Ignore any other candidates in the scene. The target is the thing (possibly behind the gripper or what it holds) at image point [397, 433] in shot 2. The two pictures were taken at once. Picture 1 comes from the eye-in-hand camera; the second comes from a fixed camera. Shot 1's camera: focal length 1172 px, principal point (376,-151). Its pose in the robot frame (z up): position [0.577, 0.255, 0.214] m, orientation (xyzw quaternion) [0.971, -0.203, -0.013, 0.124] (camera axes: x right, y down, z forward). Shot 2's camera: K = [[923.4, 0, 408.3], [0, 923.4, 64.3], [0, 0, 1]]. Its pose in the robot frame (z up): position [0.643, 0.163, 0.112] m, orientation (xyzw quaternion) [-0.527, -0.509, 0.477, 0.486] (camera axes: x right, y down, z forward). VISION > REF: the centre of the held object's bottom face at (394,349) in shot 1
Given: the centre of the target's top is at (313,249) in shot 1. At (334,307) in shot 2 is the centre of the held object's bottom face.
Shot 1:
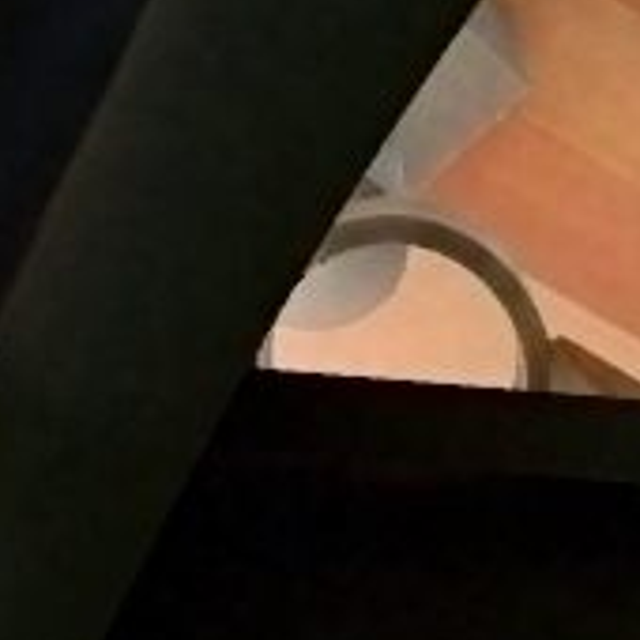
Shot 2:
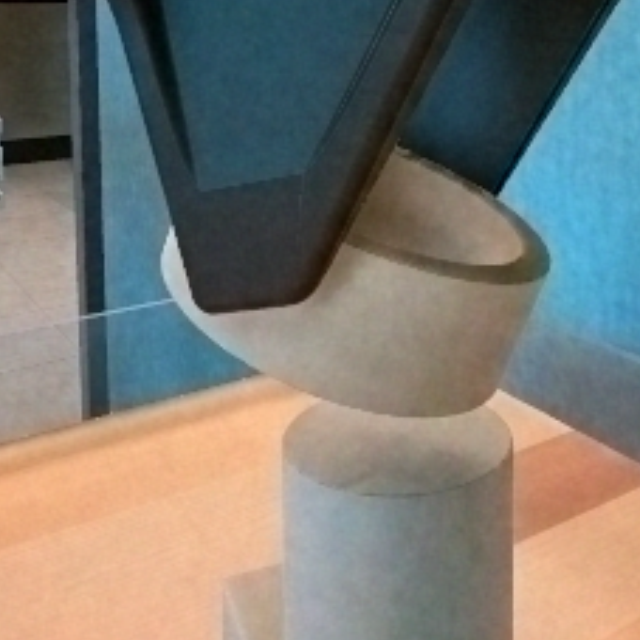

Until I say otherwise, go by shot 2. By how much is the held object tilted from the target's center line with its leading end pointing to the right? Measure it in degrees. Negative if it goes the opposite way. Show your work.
Leading end at (334,307)
10 mm back along its center line: (366,228)
If it were straight, that would be at (333,219)
The difference has a component of 33.0 px to the right
At about 8.97 px/mm, that's 33.0 / 8.97 = 3.7 mm
Its rear end leans asin(3.7 / 10) = 22° that way, so its leading end points to the left
=> -22

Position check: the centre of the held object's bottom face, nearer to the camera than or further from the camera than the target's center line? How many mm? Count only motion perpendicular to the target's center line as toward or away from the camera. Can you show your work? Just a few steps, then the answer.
Shot 2: leading end at (334,307), target at (397,433)
Shot 1: leading end at (394,349), target at (313,249)
Let g be the gap along the axis, d the offset away from shot 2's camera, and s the offset to the right in shot 2
s ≈ -7.3 mm
In shot 2 it looks 13.3 mm out along the axis: 0.9 g + 0.44 d + 0.01 s = 13.3
In shot 1 it looks 11.5 mm across the axis (right is positive): -0.89 d - 0.46 s = 11.5
Solving: g = 19.3 mm, d = -9.1 mm
=> nearer, 9.1 mm

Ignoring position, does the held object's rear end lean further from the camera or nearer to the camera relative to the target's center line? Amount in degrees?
nearer, 6°
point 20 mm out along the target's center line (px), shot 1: (309,336)
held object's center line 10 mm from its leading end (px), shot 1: (392,371)
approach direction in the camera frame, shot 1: [-0.03, -0.25, 0.97]
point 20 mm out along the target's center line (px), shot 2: (395,275)
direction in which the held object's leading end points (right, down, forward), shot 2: [-0.37, 0.92, 0.15]
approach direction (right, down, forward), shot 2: [0.01, 1.00, 0.07]
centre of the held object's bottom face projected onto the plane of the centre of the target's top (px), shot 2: (336,472)
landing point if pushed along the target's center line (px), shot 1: (389,264)
